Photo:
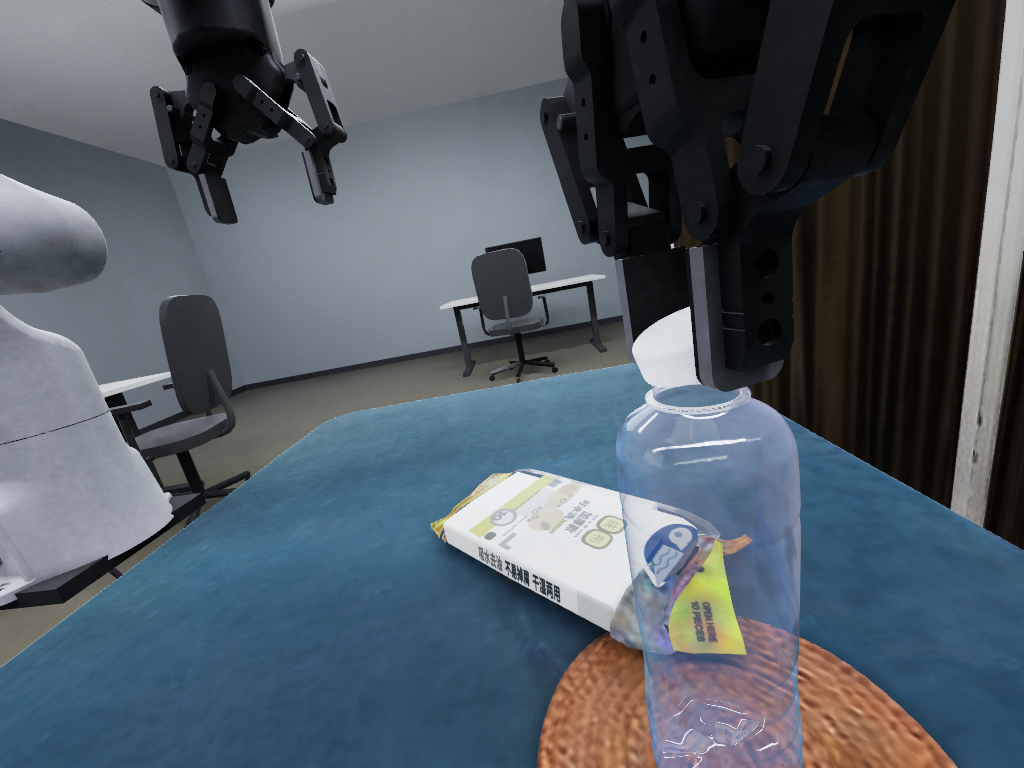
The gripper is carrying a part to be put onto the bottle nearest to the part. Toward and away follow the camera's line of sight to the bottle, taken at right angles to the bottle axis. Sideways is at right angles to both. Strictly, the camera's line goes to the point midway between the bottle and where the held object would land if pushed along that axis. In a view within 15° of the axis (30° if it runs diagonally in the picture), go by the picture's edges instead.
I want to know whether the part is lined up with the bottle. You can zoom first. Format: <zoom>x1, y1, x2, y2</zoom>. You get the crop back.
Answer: <zoom>580, 270, 800, 490</zoom>
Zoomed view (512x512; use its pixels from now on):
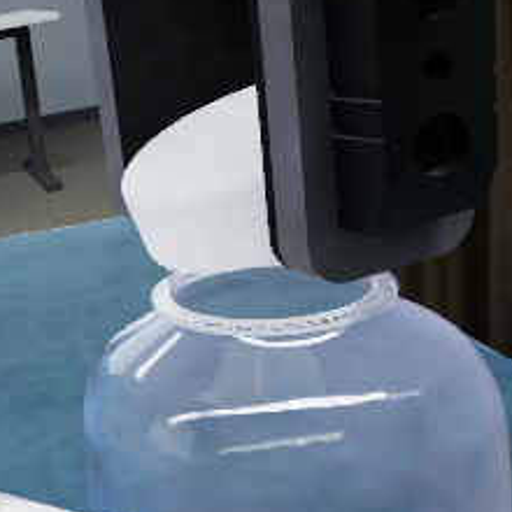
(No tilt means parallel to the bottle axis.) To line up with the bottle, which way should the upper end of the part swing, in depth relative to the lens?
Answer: Away from the lens
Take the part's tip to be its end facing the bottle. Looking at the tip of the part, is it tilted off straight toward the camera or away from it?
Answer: Away
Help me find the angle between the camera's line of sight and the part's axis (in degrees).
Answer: 65
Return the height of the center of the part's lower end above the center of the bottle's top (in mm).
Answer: 11.5
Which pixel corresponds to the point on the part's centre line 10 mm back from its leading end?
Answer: (234, 140)
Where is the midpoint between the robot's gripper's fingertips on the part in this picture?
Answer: (266, 184)
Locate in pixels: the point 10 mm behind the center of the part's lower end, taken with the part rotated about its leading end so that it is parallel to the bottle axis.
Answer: (257, 130)
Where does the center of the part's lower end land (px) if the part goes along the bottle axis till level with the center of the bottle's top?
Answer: (269, 286)
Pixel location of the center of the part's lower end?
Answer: (263, 204)
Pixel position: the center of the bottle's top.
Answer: (268, 285)
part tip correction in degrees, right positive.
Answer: -17
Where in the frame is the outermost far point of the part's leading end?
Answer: (252, 158)
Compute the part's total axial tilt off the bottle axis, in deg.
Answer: 21
